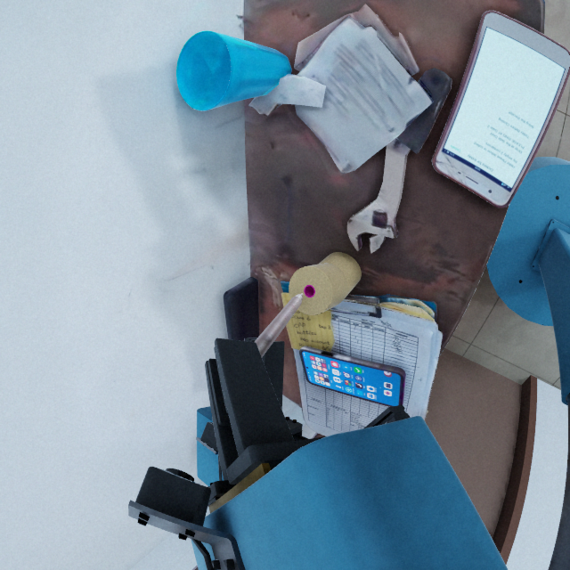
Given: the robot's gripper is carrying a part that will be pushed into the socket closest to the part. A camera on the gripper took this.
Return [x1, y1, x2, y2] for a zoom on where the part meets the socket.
[260, 230, 360, 330]
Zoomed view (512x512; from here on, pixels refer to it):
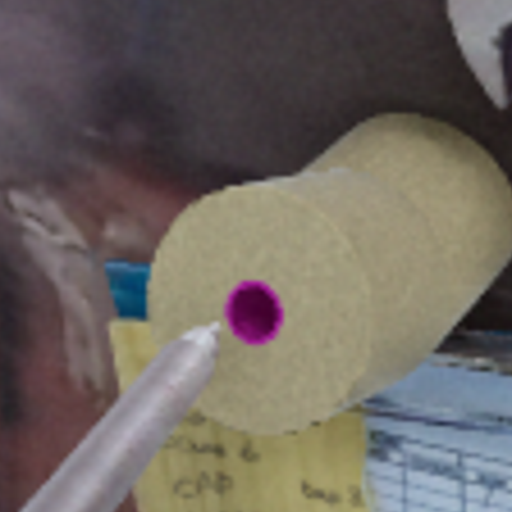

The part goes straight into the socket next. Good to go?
Not yet. Swing the part's back end 13° toward the top of the picture and 11° away from the viewer, pivoting on its leading end. Shift the part 1.8 mm away from the viewer. Then guide it straight in.

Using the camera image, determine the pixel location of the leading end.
(217, 325)

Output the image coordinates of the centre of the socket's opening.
(253, 312)

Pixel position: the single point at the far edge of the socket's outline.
(231, 320)

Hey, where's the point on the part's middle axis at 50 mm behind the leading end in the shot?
(131, 433)

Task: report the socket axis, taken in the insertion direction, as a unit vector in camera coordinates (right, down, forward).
[0.55, -0.15, 0.82]

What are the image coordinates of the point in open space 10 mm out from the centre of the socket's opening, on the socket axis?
(228, 321)

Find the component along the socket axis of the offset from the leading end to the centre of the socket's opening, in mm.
16.7 mm

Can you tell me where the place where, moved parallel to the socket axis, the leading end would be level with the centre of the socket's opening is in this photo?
(261, 310)

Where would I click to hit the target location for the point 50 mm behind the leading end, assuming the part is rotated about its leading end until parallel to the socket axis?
(54, 380)
